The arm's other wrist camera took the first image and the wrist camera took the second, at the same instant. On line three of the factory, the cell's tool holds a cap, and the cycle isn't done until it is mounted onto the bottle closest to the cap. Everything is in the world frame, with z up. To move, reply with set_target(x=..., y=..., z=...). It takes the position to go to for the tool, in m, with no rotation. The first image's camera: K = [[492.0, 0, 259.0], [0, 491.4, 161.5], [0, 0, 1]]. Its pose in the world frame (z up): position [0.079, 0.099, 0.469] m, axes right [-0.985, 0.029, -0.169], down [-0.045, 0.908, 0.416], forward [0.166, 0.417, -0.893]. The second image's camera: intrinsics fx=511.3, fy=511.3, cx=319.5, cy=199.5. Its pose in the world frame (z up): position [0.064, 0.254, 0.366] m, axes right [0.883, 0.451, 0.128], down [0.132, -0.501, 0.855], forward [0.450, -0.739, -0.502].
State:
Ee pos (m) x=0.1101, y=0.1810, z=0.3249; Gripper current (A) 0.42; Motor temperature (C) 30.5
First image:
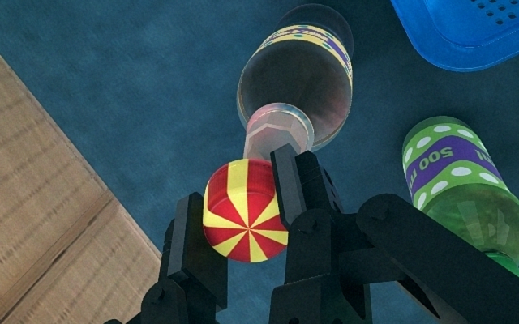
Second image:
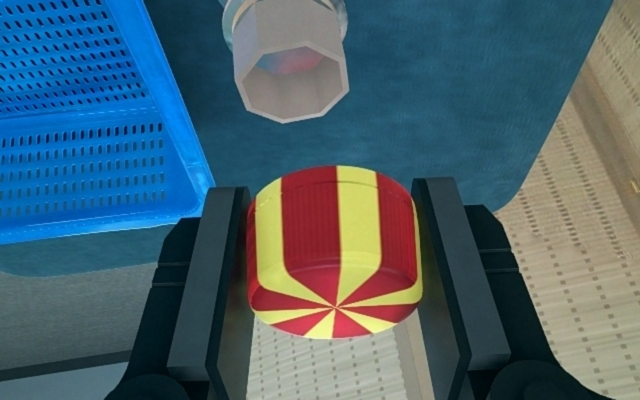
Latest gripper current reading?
0.42 A
